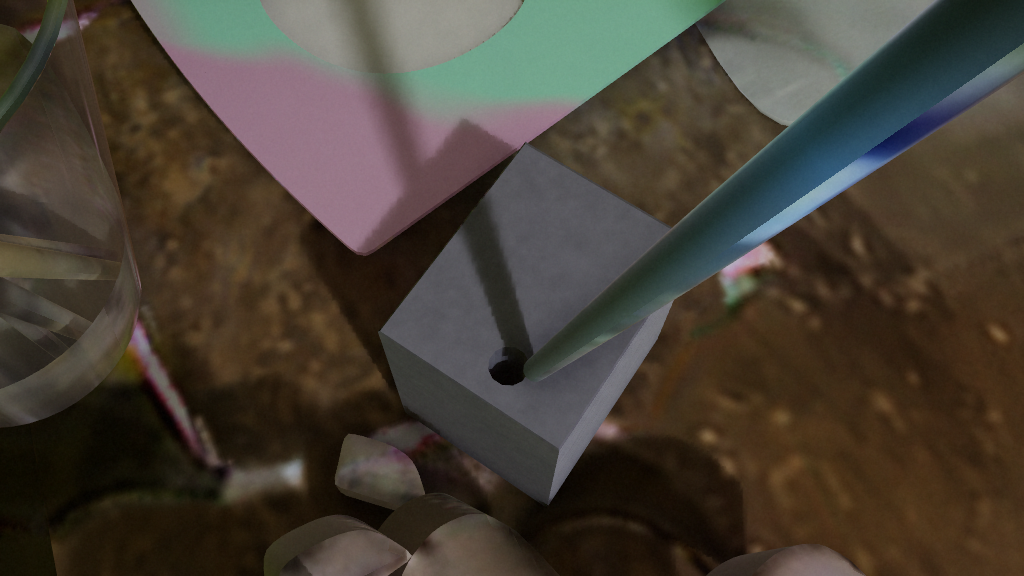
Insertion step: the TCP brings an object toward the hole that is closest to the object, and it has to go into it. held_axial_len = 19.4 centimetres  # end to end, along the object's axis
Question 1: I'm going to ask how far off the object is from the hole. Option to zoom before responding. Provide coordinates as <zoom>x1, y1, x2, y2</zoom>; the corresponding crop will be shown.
<zoom>480, 280, 630, 430</zoom>
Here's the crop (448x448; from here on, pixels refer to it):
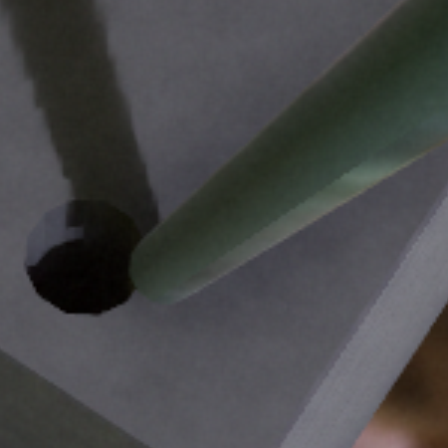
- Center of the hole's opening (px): (85, 256)
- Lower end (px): (162, 269)
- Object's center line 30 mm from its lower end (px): (399, 98)
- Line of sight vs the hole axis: 18°
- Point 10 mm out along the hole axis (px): (86, 190)
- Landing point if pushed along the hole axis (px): (160, 290)

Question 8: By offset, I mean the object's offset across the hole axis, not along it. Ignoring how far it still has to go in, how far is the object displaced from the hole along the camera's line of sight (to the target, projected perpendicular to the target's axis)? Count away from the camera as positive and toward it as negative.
-1.6 mm

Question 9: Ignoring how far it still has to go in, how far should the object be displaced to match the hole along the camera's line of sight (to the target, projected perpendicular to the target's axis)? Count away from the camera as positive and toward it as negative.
+1.6 mm

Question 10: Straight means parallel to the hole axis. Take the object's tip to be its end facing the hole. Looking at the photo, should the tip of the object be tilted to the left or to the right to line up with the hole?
To the right.

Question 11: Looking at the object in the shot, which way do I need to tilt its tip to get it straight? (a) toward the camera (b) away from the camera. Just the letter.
a

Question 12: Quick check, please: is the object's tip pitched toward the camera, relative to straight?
No

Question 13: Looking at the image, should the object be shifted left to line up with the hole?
Yes
